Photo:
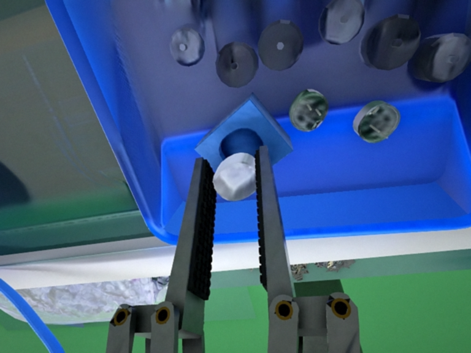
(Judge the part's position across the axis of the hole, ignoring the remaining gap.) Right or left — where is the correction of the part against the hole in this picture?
Left

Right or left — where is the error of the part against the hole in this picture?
Right

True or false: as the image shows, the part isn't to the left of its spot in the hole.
True

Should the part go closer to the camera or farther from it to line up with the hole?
Closer

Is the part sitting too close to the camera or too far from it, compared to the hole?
Too far
